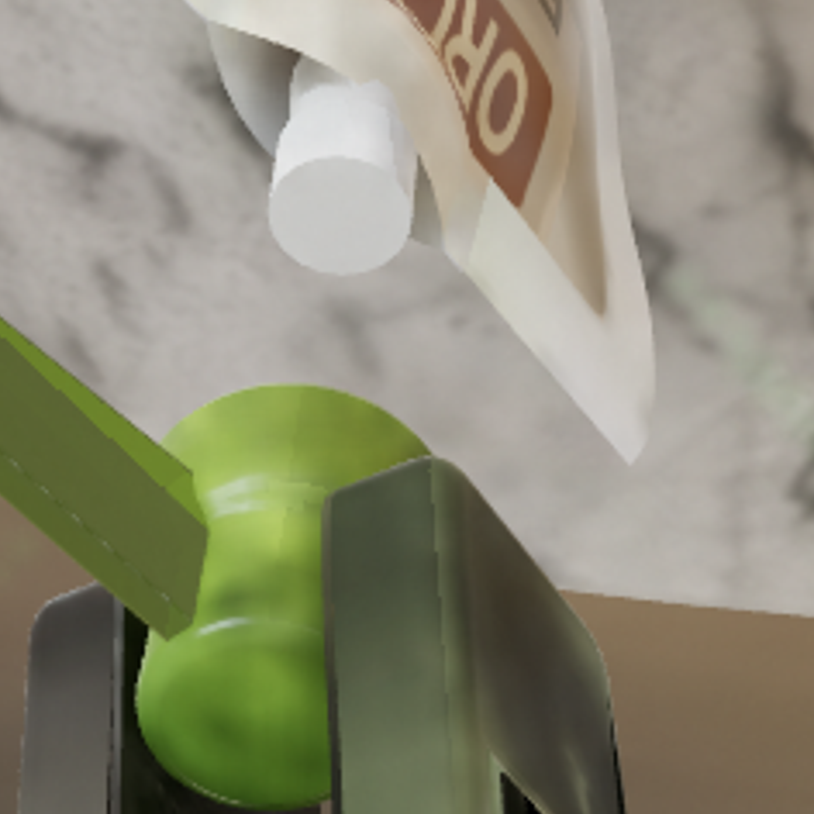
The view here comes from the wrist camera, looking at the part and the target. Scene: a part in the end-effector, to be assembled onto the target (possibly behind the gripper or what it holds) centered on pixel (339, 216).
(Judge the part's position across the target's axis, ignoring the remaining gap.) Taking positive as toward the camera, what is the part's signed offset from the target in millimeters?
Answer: +4 mm
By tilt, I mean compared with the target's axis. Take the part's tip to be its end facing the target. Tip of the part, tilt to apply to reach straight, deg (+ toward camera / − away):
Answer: 4.6°
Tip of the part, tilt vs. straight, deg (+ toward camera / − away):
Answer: -4.6°
